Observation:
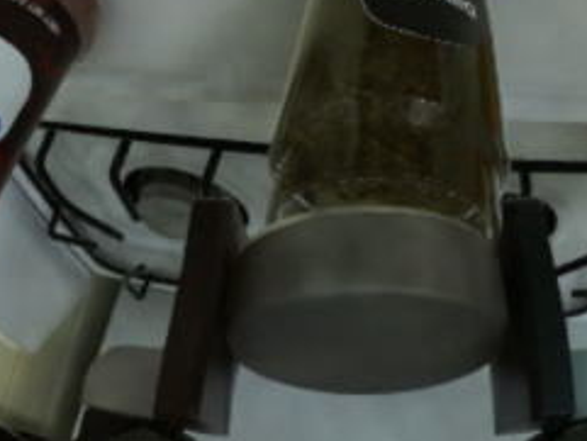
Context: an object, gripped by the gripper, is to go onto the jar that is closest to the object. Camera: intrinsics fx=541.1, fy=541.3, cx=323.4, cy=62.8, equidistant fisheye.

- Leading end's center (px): (365,282)
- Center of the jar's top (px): (382,240)
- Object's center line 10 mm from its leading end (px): (366,336)
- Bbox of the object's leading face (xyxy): [232, 202, 500, 334]
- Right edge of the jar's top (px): (499,247)
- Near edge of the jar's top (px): (390,172)
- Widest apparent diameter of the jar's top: 237 px
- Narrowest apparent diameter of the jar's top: 112 px
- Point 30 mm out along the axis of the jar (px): (363,419)
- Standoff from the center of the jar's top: 5.6 mm
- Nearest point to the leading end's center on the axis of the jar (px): (379,270)
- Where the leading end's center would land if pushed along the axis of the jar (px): (369,254)
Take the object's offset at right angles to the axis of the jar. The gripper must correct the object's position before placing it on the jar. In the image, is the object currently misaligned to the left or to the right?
To the left
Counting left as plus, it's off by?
2.0 mm
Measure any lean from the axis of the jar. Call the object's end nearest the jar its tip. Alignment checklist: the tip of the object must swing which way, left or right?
right
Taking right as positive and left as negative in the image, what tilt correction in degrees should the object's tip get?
6°
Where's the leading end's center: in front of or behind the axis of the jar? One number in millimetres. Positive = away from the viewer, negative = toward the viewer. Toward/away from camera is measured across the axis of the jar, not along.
5.4
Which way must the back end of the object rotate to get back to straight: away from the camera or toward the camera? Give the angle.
Away from the camera, 5°
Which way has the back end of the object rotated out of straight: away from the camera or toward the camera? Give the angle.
Toward the camera, 5°
